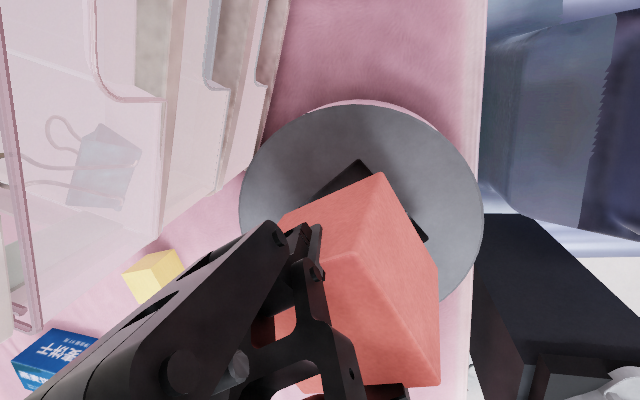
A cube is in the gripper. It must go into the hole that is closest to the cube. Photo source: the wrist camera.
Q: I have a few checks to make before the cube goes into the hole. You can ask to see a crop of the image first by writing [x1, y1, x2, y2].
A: [230, 80, 530, 380]
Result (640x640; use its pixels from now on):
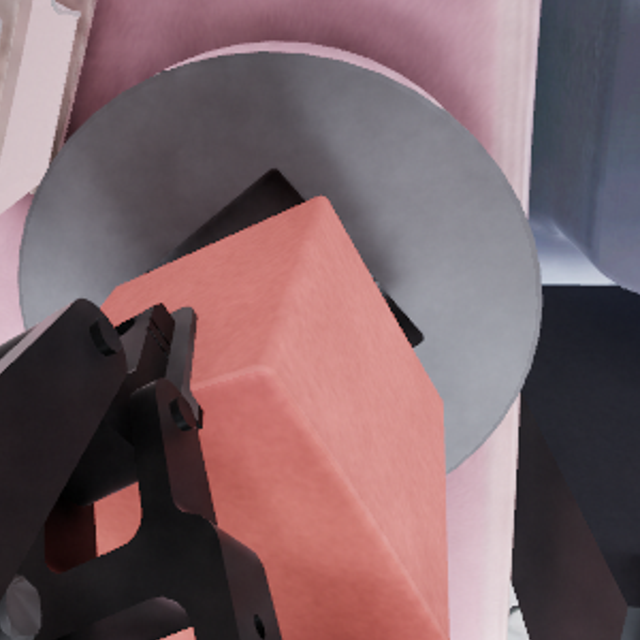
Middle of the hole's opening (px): (260, 321)
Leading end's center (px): (271, 342)
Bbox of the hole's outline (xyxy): [106, 164, 427, 451]
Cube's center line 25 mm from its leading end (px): (252, 400)
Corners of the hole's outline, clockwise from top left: (106, 305), (274, 164), (427, 339), (249, 451)
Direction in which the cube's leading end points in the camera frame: [0.30, -0.47, 0.83]
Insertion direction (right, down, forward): [0.18, -0.37, 0.91]
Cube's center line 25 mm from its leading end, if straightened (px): (264, 392)
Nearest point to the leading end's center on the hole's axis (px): (251, 369)
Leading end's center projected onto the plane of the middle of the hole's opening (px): (278, 297)

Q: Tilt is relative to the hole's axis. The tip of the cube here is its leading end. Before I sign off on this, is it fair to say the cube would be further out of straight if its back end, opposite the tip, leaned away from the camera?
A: Yes

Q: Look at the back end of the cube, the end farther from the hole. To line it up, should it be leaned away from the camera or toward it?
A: Toward it

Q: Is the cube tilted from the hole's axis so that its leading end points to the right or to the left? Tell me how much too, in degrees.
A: 6 deg right

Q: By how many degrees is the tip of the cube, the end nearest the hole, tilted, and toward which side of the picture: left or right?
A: 6° to the right

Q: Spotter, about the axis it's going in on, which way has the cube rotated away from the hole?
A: Clockwise

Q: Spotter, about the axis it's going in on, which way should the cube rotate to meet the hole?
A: Counterclockwise

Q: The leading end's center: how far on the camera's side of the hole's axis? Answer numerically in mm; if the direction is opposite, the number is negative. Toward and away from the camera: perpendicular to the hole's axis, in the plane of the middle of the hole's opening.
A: +9.9

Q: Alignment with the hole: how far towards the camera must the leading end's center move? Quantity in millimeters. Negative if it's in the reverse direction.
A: -9.9
